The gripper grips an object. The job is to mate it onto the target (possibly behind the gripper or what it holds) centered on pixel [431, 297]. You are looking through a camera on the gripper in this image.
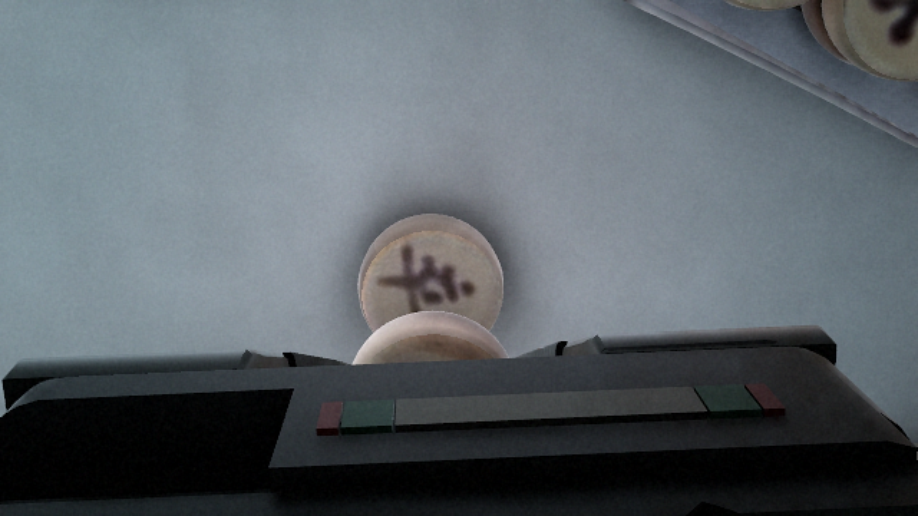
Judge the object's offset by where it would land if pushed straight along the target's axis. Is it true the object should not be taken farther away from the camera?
Yes
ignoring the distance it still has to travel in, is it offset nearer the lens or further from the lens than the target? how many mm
further from the lens, 3.9 mm
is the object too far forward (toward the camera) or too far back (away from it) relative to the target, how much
too far back, 3.9 mm
